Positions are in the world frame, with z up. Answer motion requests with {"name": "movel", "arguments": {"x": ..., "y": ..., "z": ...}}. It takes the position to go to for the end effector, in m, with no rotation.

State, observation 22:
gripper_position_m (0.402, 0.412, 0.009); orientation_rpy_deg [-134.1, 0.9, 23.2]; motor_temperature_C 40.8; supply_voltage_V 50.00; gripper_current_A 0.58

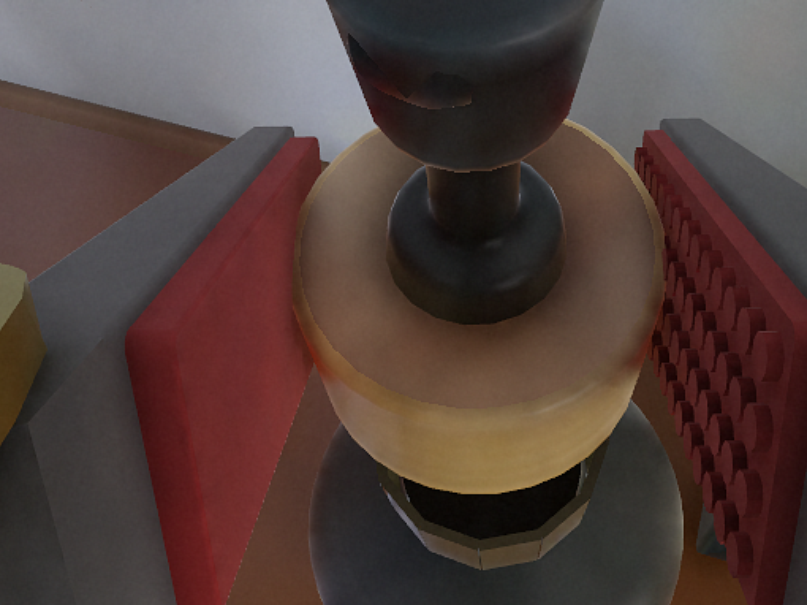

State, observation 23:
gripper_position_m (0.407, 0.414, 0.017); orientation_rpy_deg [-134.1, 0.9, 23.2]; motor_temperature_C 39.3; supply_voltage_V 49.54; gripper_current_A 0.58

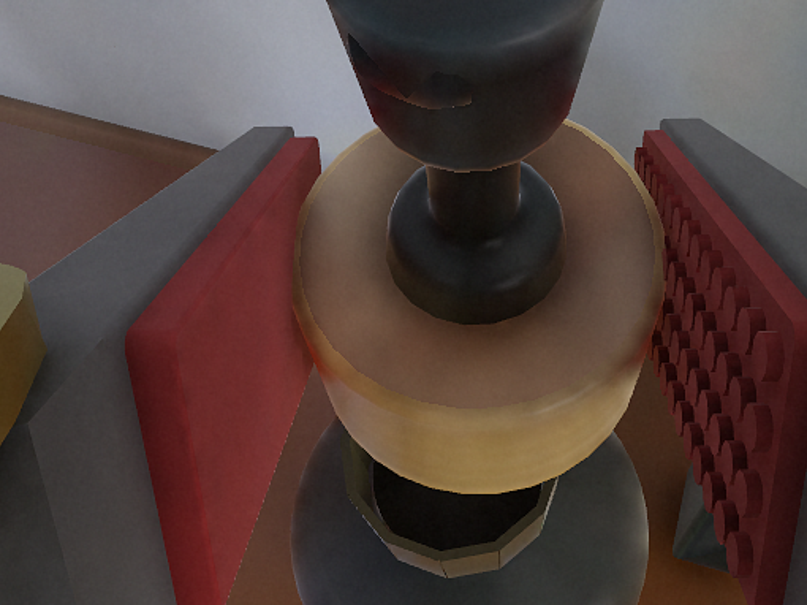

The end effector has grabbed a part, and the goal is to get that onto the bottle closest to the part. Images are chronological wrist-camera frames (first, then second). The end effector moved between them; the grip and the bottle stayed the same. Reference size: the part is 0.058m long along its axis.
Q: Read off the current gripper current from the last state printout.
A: 0.58 A

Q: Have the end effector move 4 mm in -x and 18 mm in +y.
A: {"name": "movel", "arguments": {"x": 0.403, "y": 0.432, "z": 0.017}}
